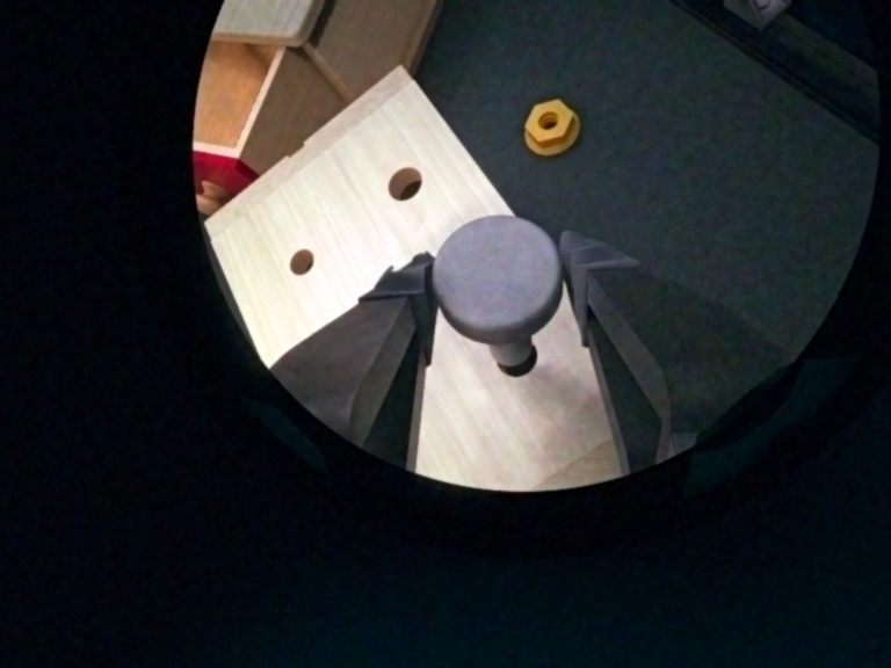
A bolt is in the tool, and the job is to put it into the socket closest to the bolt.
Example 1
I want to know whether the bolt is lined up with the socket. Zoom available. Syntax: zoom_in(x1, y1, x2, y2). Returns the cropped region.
zoom_in(390, 260, 560, 430)
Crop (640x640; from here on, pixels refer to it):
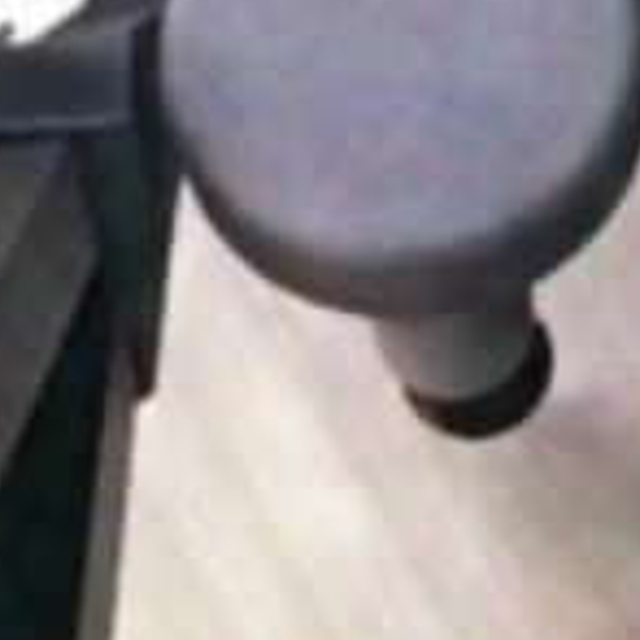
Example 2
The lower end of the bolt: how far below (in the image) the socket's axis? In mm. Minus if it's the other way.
1.1
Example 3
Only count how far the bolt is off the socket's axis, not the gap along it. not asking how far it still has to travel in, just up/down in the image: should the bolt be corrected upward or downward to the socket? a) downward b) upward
b
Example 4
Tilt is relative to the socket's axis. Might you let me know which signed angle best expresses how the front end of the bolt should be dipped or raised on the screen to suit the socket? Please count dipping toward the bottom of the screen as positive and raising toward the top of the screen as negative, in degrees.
-6.7°
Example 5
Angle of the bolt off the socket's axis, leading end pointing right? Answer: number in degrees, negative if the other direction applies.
-10.6
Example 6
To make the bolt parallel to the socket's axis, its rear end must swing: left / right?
Left
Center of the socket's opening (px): [475, 362]
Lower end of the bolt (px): [453, 325]
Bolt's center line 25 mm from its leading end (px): [432, 213]
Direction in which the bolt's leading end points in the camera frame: [0.17, 0.38, 0.91]
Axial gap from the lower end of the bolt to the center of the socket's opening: 19.1 mm
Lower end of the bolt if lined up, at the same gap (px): [424, 316]
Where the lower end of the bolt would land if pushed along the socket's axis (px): [502, 371]
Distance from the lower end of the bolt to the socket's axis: 2.9 mm
